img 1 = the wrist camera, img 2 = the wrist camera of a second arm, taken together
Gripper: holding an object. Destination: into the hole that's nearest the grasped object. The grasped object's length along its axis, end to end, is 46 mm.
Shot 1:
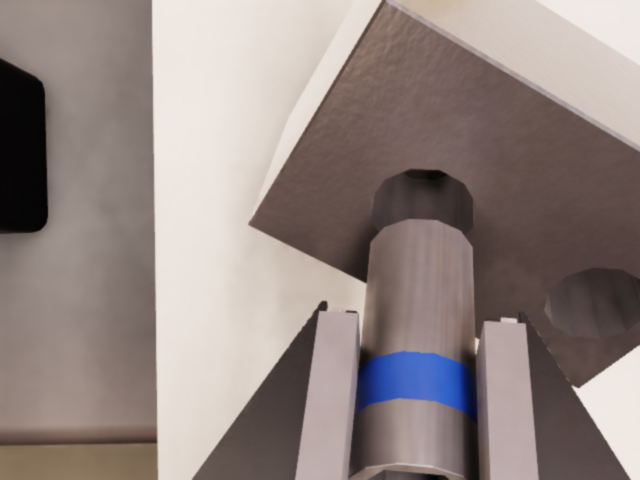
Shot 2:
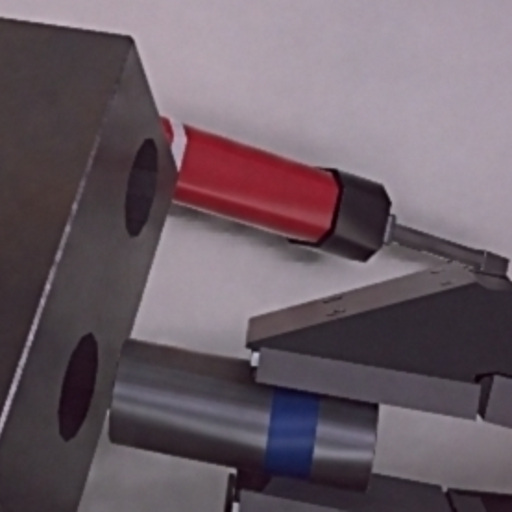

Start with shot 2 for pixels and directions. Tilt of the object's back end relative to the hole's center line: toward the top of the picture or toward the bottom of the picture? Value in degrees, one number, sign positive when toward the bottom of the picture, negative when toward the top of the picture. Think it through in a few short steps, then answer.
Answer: Leading end at (118, 389)
30 mm back along its center line: (281, 421)
If it were straight, that would be at (277, 431)
The difference has a component of 10.9 px toward the top of the picture
At about 5.67 px/mm, that's 10.9 / 5.67 = 1.9 mm
Its back end leans asin(1.9 / 30) = 4° that way, so its leading end points toward the bottom of the picture
Answer: -4
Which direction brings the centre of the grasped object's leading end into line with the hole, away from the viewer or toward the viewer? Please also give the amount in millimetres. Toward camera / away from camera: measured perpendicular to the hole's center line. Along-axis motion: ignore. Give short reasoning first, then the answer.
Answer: Shot 2: leading end at (118, 389), hole at (78, 386)
Shot 1: leading end at (420, 251), hole at (422, 212)
Let g be the gap along the axis, d the offset away from shot 2's camera, and s the offset downward in shot 2
s ≈ -1.3 mm
In shot 2 it looks 7.2 mm out along the axis: 0.96 g + 0.29 d = 7.2
In shot 1 it looks 7.5 mm out along the axis: 0.6 g + 0.77 d - 0.2 s = 7.5
Solving: g = 6.1 mm, d = 4.7 mm
Answer: Toward, 4.7 mm
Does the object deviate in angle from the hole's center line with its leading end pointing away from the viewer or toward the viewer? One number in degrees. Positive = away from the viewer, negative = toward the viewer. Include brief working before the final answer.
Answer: If it were straight, the object would be seen about 75° from end-on
It's seen about 84° from end-on
Its back end leans 84 - 75 = 9° away from the viewer, so its leading end points toward the viewer
Answer: -9
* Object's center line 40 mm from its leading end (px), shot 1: (413, 452)
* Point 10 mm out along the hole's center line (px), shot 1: (420, 245)
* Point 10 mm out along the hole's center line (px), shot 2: (129, 400)
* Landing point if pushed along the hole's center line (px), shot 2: (87, 381)
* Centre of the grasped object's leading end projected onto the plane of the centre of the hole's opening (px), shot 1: (421, 231)
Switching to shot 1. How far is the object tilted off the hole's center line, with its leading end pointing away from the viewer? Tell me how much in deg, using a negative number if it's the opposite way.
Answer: -10
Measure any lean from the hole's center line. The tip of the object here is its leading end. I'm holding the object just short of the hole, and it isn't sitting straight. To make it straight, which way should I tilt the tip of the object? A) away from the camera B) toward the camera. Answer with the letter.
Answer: A
